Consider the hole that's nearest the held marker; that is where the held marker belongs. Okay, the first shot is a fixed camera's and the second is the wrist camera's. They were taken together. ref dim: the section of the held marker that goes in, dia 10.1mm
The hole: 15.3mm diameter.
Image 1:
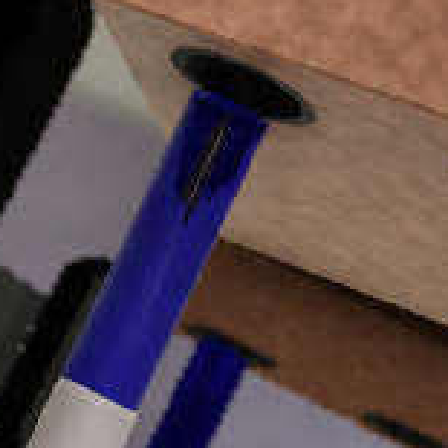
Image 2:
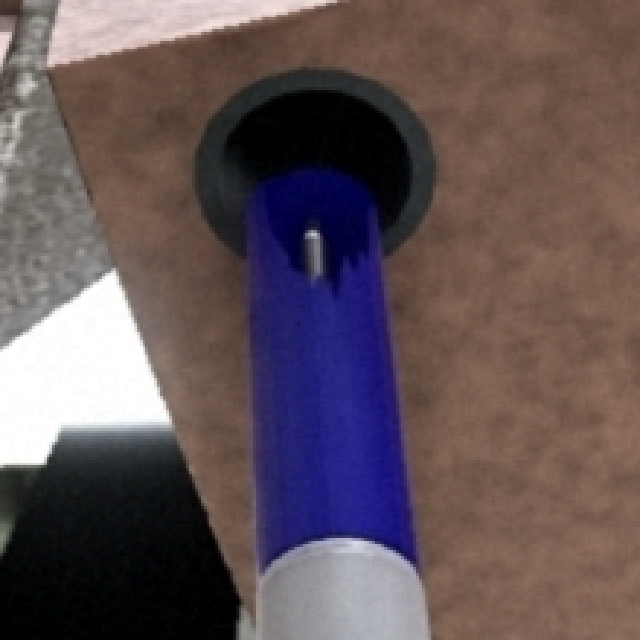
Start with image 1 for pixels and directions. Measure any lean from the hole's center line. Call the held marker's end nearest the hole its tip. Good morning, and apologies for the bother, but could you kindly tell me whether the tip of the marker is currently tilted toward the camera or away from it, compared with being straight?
Toward
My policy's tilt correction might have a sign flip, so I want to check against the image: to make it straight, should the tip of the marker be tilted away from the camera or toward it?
The tip should be tilted away from the camera.
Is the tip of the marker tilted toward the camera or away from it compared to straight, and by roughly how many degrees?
Toward the camera, 8°
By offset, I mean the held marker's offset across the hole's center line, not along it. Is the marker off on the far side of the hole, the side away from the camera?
Yes
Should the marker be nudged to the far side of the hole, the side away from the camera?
No
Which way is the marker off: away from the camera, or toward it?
away
